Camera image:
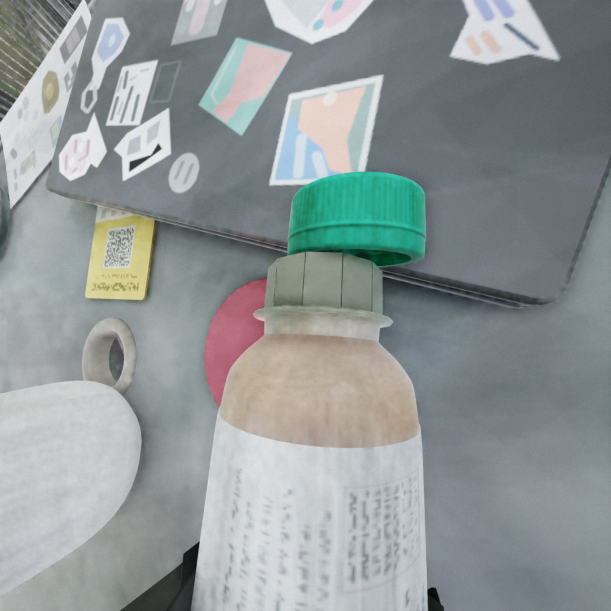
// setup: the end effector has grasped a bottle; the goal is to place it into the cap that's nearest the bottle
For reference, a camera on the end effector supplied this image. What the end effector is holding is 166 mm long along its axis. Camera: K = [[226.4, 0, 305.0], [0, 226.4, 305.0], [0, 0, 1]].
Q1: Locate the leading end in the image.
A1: [324, 275]
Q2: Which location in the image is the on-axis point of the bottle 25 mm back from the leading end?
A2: [320, 355]
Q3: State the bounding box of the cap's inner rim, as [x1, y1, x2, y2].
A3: [298, 249, 411, 266]
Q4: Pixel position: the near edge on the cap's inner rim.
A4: [356, 248]
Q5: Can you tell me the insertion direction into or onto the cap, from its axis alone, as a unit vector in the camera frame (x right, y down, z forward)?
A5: [0.04, -1.00, -0.05]
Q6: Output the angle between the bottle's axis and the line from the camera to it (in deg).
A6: 71
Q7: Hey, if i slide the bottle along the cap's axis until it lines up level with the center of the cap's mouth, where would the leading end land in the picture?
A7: [324, 259]
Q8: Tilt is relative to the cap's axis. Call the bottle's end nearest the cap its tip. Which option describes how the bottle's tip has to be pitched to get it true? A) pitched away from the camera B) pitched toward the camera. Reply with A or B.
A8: B
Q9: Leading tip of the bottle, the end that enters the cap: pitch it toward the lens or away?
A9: Toward the lens
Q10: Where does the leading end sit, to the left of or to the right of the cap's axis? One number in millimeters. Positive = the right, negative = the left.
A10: -8.5
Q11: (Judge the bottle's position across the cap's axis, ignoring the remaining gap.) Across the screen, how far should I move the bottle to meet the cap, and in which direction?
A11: 8.5 mm to the right
